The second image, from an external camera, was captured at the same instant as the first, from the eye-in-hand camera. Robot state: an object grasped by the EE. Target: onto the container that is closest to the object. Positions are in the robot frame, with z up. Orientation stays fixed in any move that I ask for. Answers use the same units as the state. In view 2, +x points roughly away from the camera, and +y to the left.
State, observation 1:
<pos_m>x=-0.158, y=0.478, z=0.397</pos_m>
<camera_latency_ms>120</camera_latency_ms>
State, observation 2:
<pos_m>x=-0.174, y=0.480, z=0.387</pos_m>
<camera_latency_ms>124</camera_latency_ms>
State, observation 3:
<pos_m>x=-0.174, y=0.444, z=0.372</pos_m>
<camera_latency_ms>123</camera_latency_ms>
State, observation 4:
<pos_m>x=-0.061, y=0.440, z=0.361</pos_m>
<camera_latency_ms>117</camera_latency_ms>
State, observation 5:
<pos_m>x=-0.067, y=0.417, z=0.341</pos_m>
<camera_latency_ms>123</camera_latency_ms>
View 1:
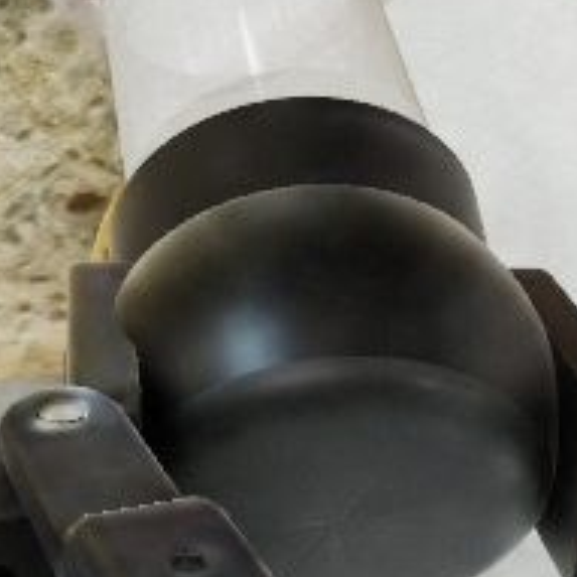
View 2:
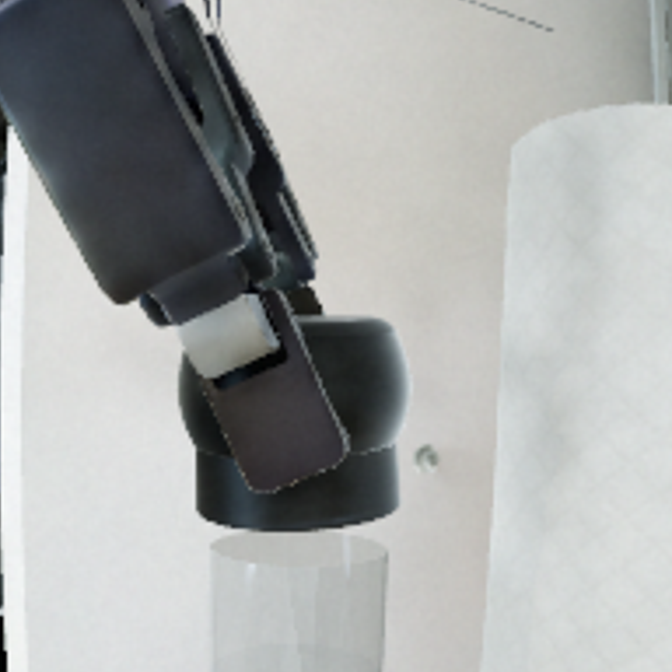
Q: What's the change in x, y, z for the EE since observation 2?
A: x=0.107, y=-0.063, z=-0.046

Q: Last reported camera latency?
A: 123 ms

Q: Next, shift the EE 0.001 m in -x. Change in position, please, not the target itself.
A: x=-0.001, y=0.000, z=0.000
